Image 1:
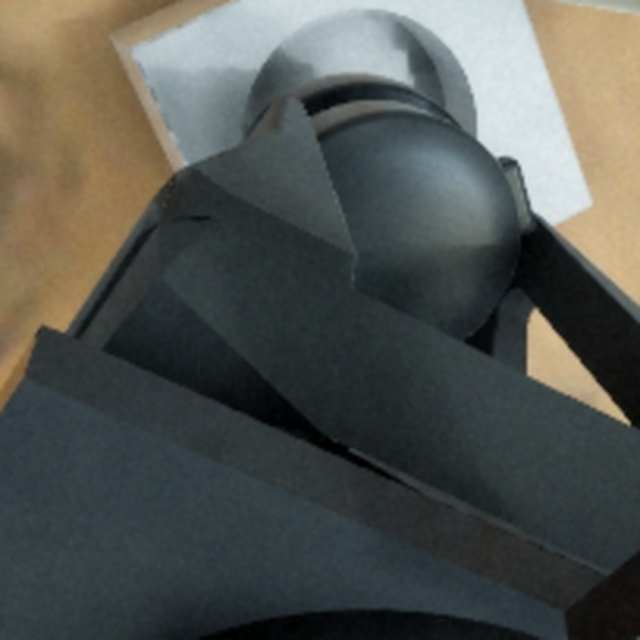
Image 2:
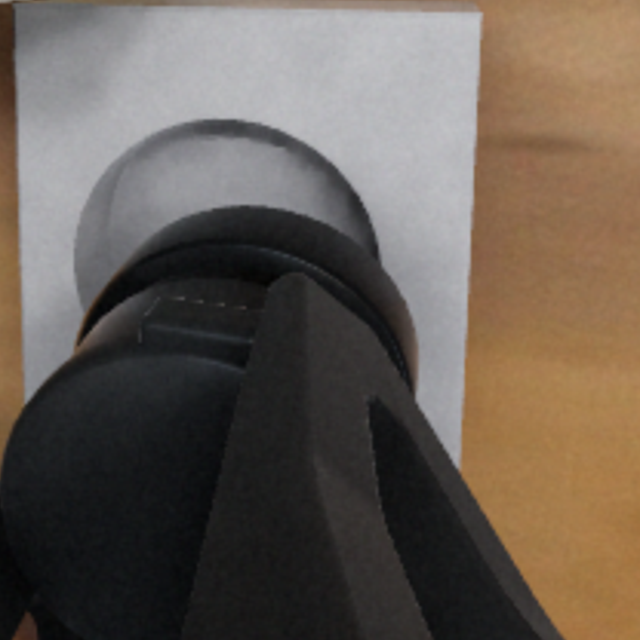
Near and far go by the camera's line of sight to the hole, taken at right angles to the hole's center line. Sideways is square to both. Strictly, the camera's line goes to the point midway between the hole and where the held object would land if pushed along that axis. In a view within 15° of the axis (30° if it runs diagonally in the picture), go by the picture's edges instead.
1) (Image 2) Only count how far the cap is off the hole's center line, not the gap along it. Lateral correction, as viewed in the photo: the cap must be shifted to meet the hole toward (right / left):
Left
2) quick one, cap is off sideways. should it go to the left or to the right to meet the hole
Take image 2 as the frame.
to the left
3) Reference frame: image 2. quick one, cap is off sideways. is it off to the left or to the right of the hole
to the right
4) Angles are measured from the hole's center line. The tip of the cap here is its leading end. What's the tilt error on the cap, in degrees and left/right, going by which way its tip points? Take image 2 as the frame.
4.0° left
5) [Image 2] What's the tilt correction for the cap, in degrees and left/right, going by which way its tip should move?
4.0° right
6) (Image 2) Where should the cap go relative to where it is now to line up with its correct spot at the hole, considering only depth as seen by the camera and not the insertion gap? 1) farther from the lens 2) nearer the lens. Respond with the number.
2
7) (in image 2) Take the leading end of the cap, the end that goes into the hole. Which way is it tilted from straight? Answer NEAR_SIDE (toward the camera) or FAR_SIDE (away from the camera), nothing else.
NEAR_SIDE
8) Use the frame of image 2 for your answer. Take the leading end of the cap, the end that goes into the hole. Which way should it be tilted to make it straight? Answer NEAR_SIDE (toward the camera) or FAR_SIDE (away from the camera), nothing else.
FAR_SIDE
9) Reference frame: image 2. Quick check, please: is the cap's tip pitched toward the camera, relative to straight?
Yes
